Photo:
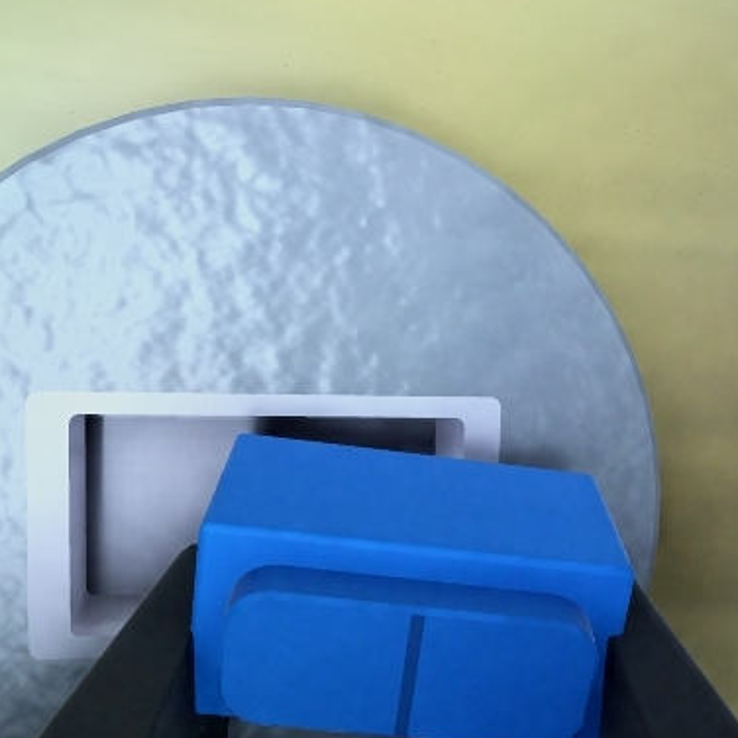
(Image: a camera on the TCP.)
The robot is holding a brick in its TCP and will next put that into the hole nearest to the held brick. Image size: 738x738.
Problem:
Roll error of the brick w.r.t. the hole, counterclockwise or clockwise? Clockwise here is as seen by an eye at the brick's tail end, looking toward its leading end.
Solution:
clockwise
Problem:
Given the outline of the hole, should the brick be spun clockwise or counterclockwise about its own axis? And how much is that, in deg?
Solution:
counterclockwise, 5°
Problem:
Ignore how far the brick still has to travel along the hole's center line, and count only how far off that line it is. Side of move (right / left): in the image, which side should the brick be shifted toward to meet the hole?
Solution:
Left
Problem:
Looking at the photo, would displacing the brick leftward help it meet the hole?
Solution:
Yes
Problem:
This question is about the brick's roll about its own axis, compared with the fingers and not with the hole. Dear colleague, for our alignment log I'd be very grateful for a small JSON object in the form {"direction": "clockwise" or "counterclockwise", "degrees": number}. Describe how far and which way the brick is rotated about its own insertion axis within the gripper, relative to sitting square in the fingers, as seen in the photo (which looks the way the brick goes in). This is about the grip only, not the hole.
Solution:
{"direction": "clockwise", "degrees": 6}
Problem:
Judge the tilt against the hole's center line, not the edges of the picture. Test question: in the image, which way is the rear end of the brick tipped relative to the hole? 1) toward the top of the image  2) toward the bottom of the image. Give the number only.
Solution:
2
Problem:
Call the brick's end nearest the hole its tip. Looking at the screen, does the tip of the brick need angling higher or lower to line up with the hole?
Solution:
Lower
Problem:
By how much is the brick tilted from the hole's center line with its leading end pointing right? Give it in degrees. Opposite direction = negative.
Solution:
9
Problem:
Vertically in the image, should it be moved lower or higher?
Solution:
Lower
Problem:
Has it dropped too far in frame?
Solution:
No
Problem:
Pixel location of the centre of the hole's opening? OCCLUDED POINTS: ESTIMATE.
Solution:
[273, 524]
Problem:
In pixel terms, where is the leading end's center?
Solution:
[407, 534]
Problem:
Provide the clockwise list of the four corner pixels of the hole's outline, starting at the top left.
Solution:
[68, 414], [464, 417], [457, 623], [70, 637]
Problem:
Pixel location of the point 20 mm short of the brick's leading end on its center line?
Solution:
[408, 648]
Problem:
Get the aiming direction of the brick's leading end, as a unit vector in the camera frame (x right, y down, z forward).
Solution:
[-0.07, -0.33, 0.94]
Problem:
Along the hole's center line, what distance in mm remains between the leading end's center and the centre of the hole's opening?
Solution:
Unclear when looking along the axis: about 6 to 18 mm. A look from the side would settle it.
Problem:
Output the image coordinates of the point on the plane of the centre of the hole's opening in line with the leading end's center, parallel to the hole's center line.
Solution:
[390, 512]
